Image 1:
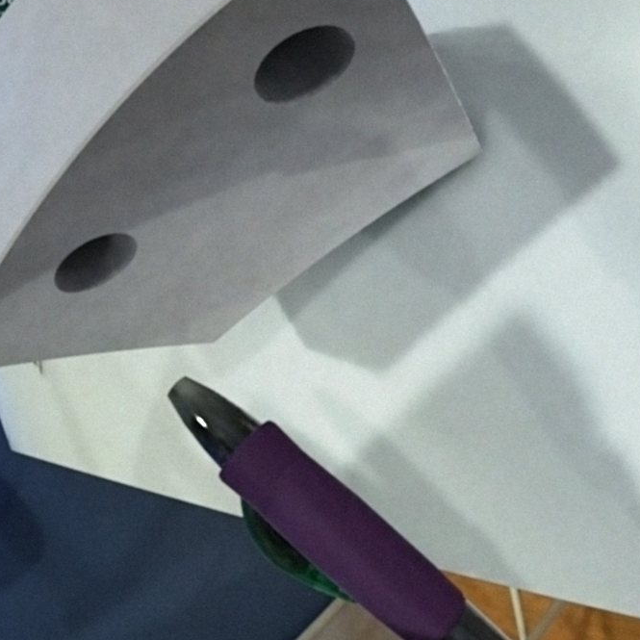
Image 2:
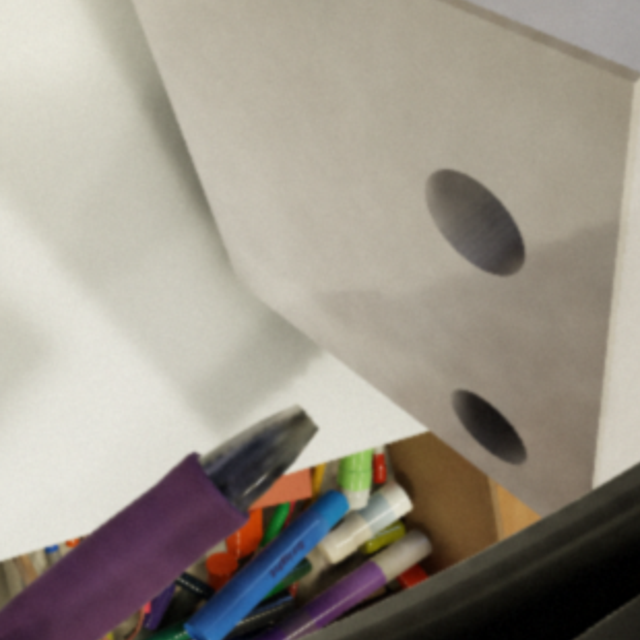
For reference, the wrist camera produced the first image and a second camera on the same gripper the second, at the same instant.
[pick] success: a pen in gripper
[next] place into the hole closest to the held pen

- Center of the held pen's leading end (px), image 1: (177, 386)
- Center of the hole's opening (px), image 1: (96, 264)
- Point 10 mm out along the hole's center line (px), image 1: (117, 308)
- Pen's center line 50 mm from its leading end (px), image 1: (419, 607)
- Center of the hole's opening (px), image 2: (473, 224)
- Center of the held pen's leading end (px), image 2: (309, 415)
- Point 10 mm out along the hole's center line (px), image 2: (408, 278)
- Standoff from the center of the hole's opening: 29.0 mm
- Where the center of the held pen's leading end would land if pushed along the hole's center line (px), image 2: (490, 262)
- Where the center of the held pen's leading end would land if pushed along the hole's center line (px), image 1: (103, 242)
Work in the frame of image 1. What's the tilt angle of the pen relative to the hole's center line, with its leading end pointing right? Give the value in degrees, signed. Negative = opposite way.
-17
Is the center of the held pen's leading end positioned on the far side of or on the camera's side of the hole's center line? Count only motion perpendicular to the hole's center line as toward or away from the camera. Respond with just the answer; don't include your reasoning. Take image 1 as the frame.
Camera's side
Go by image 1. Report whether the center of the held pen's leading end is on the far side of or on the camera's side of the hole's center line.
Camera's side
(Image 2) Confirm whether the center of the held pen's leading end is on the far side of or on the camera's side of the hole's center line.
Far side
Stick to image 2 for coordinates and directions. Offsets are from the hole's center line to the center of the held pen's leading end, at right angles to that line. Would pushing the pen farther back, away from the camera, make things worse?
Yes
